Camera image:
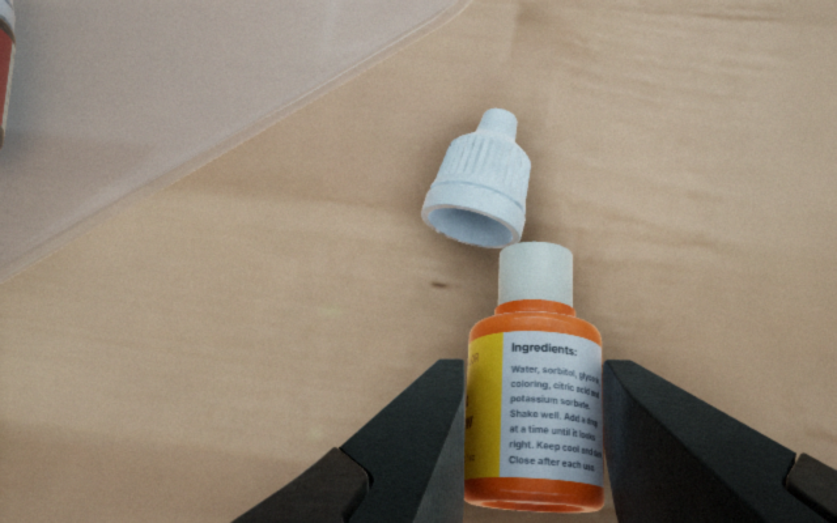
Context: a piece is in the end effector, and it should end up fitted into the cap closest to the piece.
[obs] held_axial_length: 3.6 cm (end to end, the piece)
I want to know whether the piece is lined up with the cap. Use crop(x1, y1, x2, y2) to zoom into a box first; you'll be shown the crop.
crop(270, 123, 670, 523)
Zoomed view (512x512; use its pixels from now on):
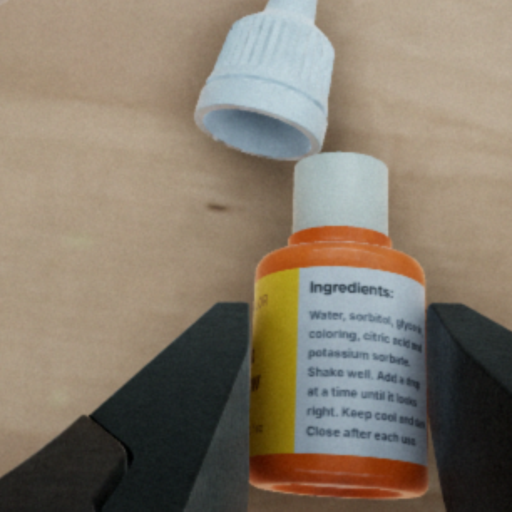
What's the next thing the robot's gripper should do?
Tilt the piece's back end 12° left and 3° farther from the camera, pivoting on its leading end. Move the piece 11.1 mm left and 10.8 mm farther from the camera. Then push it straight in.
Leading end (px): [340, 170]
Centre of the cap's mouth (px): [256, 134]
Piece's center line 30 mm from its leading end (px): [337, 432]
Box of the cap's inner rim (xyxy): [203, 109, 310, 157]
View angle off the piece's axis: 68°
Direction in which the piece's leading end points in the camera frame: [0.07, -0.93, 0.36]
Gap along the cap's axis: 5.8 mm
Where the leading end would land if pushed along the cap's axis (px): [351, 125]
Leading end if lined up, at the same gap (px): [245, 175]
